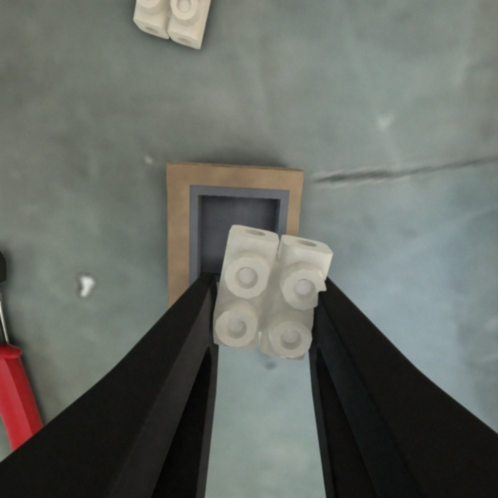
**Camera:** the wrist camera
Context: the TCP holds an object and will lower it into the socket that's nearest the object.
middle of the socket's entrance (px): (237, 241)
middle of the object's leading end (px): (267, 282)
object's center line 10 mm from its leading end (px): (268, 299)
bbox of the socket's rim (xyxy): [197, 194, 280, 284]
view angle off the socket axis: 14 deg
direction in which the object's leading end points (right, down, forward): [0.04, -0.25, 0.97]
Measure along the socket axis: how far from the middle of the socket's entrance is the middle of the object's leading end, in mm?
Can't tell exactly from nearly end-on: probably 19 to 30 mm. A look from the side would settle it.
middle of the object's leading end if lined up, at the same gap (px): (235, 269)
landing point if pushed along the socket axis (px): (261, 251)
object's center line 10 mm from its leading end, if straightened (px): (271, 300)
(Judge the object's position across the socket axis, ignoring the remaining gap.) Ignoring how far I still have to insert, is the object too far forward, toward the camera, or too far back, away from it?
It's too far back.
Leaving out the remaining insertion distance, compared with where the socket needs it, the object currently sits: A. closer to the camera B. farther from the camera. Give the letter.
B
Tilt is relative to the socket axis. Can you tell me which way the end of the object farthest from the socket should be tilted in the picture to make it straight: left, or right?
Right
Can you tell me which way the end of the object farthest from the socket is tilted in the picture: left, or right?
Left
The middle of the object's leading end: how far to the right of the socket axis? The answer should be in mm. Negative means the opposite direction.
+7
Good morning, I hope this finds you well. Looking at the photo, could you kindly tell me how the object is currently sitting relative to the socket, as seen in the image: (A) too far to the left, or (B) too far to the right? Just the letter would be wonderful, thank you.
B
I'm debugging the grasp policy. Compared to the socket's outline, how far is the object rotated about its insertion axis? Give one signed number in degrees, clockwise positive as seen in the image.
8°
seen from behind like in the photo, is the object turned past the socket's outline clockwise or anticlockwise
clockwise
